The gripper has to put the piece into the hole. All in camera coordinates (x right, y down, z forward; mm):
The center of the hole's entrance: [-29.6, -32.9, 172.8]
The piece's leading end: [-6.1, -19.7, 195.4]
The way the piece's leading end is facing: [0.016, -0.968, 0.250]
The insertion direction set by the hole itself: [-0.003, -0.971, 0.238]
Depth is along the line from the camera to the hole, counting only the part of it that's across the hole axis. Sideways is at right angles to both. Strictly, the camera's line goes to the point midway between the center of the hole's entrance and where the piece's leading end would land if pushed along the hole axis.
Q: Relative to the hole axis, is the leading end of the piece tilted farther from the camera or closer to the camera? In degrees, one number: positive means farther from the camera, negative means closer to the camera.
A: 1
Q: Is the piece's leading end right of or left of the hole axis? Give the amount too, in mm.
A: 25.8 mm right
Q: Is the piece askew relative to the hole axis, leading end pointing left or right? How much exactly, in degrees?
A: 1° right
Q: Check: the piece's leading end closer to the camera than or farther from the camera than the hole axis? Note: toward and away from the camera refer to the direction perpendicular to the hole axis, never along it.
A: farther
